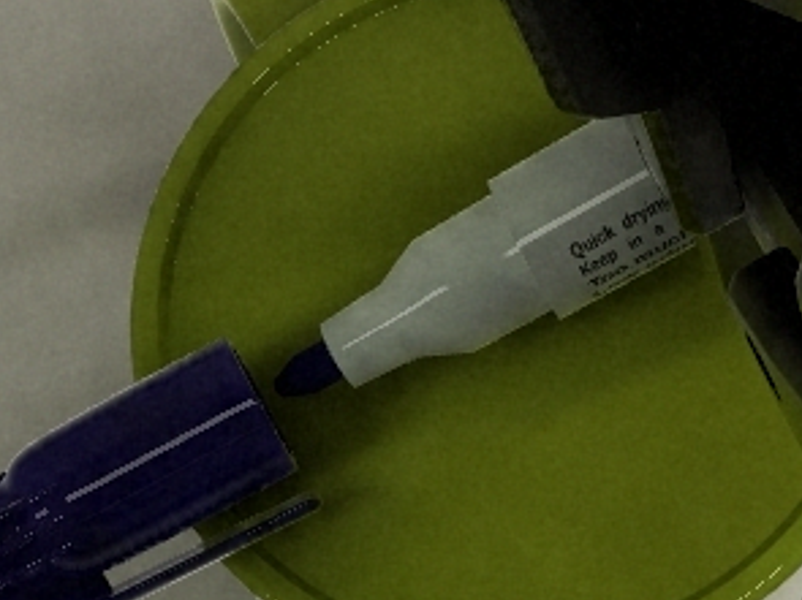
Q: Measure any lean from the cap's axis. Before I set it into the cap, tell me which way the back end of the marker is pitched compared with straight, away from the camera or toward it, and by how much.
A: Toward the camera by 10.6°
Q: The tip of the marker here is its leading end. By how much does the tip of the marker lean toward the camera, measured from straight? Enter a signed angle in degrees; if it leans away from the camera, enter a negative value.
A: -10.6°
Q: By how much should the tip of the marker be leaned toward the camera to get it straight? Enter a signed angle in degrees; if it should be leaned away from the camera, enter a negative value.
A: 10.6°
